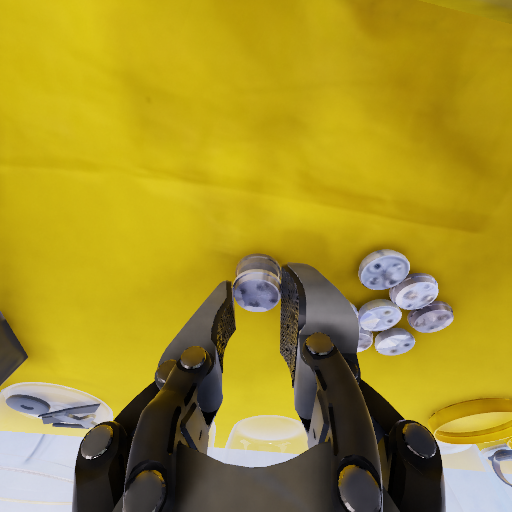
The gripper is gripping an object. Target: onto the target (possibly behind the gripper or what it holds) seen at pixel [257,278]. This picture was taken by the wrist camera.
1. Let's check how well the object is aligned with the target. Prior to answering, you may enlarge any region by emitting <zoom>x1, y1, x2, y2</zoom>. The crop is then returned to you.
<zoom>200, 220, 300, 320</zoom>
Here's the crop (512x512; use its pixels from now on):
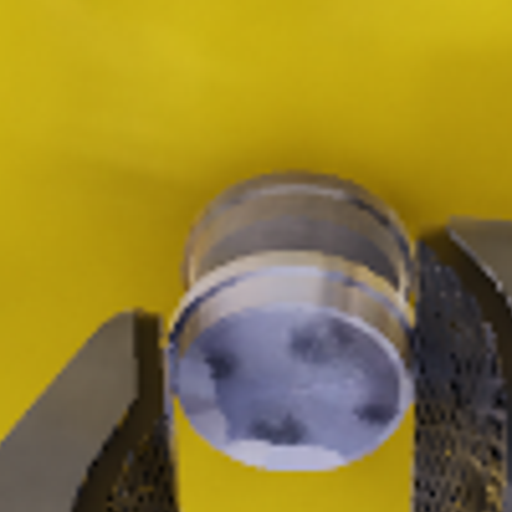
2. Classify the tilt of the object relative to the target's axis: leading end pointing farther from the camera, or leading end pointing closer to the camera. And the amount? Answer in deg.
Farther, 2 deg
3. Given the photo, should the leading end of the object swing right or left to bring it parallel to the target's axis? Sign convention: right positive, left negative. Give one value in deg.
-1
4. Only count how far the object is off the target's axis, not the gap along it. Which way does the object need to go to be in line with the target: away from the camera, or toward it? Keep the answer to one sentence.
It needs to go away from the camera.
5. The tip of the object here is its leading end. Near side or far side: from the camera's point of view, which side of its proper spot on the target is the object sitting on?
Near side
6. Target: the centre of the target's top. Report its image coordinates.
[296, 299]
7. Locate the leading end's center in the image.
[294, 346]
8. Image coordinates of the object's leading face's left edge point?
[168, 342]
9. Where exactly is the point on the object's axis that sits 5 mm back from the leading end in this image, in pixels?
[293, 380]
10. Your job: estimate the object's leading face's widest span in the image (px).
253 px
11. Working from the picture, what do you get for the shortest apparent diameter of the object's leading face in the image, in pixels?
188 px
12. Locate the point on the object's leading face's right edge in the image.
[421, 350]
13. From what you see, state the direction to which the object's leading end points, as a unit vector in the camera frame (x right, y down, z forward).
[0.04, -0.58, 0.82]
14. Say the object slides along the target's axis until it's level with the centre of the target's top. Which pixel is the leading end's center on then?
[296, 287]
